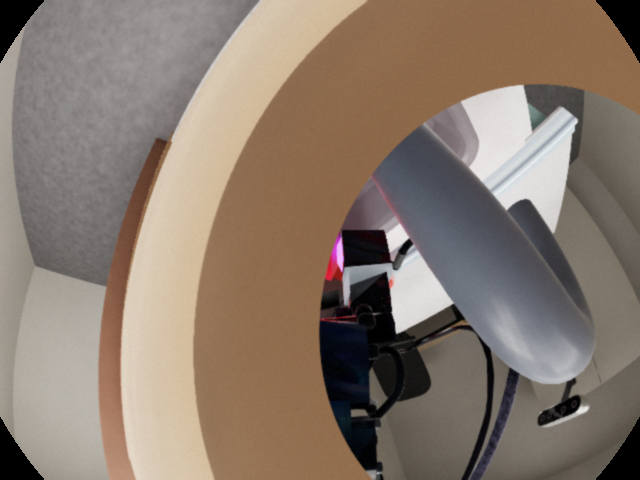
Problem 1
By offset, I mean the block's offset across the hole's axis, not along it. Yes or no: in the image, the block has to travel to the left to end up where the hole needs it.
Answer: No

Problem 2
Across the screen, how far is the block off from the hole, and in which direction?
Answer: 5 mm to the left

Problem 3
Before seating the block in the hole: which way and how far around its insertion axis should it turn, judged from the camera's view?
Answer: counterclockwise 38°
